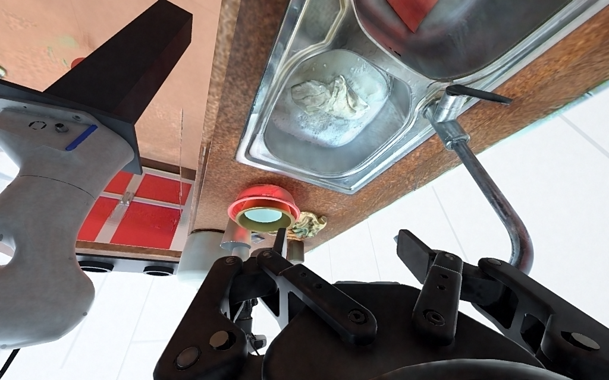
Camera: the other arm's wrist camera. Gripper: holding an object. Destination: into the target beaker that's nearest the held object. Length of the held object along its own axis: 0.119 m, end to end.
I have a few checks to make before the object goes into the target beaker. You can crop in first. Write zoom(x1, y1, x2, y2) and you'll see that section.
zoom(190, 200, 290, 300)
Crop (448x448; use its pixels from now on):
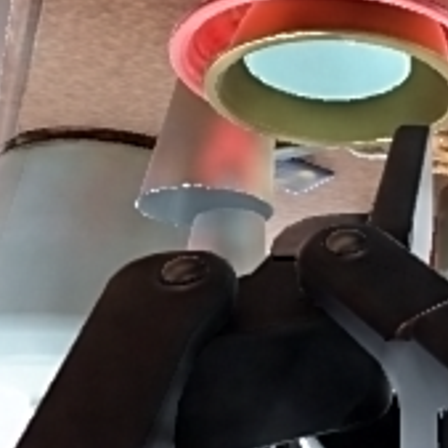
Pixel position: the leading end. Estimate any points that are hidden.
[230, 217]
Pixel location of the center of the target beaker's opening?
[206, 209]
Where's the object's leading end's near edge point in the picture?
[232, 207]
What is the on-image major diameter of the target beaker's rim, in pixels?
136
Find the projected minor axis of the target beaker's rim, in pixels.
42
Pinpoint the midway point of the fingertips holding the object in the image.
[252, 345]
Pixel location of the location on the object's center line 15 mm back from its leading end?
[228, 235]
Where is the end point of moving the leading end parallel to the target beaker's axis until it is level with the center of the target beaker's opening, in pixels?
[231, 210]
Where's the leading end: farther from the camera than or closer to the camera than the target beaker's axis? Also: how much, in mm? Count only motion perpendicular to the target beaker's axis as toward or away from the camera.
Unclear from this view: somewhere between 25 mm closer and 4 mm farther. I'd look again from closer, or from another side.
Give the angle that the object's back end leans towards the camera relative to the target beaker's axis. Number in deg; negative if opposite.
0
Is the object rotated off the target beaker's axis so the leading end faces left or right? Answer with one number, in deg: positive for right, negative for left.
-2
